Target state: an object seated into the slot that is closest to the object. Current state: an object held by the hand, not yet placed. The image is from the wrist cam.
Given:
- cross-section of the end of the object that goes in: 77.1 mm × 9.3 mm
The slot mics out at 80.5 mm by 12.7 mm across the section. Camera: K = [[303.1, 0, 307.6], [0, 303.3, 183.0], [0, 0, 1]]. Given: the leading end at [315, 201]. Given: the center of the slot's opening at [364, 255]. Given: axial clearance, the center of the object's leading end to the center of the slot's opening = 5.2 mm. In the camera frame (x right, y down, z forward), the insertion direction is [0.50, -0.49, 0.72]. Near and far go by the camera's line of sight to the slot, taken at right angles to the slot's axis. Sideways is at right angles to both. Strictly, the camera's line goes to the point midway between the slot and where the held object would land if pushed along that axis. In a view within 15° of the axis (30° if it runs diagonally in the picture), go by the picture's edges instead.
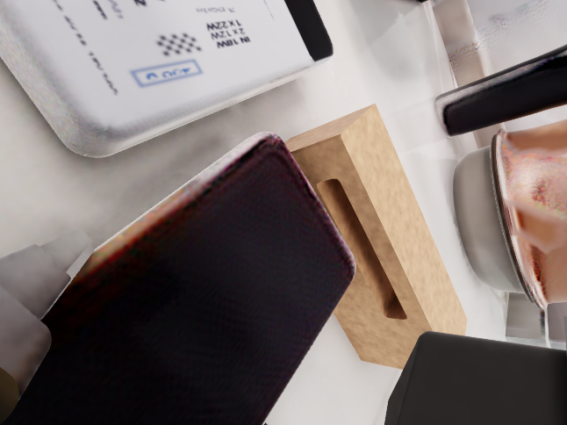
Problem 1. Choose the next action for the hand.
Swing the object's rear end 10° to the near side, pivoting on its leading end. Shift the object 30.9 mm right and 15.4 mm to the far side. Then slide it straight in.
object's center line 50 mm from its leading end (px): [233, 293]
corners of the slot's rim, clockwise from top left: [314, 183], [337, 177], [408, 320], [385, 317]
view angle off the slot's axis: 48°
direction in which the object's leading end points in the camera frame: [0.57, -0.58, 0.58]
